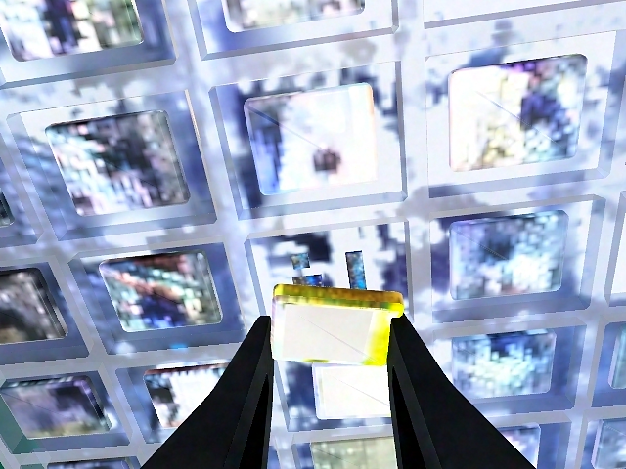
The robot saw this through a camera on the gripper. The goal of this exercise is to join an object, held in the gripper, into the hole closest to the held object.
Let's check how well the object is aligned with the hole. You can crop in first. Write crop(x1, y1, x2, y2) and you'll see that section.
crop(230, 100, 530, 400)
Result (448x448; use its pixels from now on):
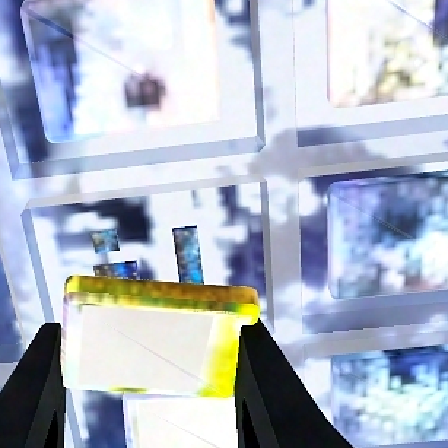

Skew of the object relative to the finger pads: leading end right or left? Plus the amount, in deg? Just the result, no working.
0°

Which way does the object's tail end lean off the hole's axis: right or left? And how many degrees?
1° left

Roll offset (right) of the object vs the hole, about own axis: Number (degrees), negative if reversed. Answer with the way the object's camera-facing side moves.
13

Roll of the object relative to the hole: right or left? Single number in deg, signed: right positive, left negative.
13

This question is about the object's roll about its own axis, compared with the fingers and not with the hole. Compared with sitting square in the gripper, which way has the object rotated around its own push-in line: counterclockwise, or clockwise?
It has rotated clockwise, by 7 degrees.

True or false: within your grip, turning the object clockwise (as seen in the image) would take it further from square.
True

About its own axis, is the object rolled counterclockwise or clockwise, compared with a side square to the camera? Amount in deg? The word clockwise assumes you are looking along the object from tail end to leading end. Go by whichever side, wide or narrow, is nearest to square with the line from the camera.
7° clockwise

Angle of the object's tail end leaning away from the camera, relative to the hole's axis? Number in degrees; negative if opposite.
13

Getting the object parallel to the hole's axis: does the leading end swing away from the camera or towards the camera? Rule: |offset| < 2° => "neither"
Away

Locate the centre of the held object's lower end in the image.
(154, 327)

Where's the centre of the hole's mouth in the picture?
(153, 276)

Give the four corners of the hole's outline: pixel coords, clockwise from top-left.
(18, 209), (267, 181), (275, 337), (53, 359)

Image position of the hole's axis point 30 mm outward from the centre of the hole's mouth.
(156, 381)

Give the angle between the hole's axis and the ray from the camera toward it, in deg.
34

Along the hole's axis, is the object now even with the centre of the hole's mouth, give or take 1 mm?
No

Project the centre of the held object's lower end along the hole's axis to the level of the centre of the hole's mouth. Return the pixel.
(152, 275)
